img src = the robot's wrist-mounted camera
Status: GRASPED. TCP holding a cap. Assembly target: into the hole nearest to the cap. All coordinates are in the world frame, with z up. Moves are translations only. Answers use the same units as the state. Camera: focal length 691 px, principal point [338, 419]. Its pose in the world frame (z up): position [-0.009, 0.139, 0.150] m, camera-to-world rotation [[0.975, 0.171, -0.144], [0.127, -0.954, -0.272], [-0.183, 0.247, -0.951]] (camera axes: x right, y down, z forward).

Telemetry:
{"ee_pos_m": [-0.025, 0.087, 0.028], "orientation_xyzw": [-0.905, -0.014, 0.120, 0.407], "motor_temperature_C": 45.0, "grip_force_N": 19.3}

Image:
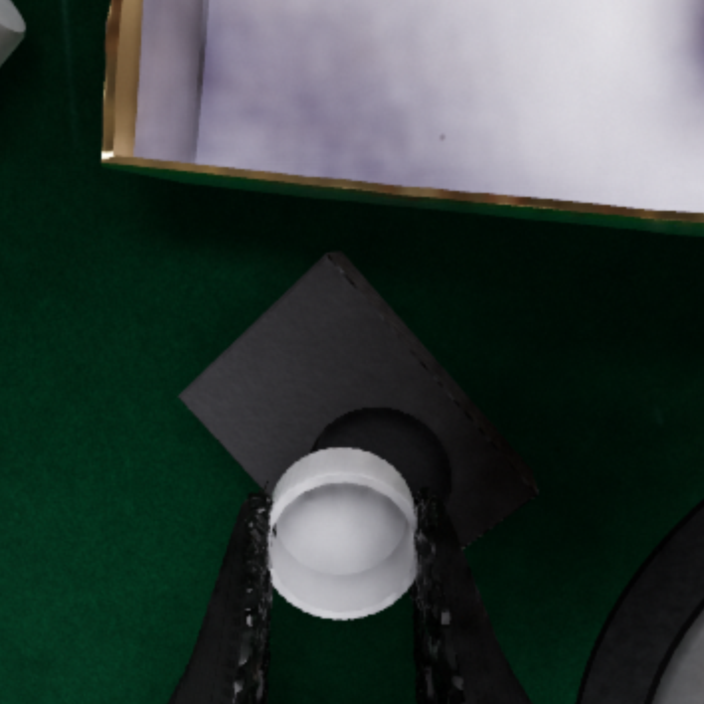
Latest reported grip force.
19.3 N

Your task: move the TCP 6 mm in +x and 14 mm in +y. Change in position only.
[0.006, 0.014, 0.000]
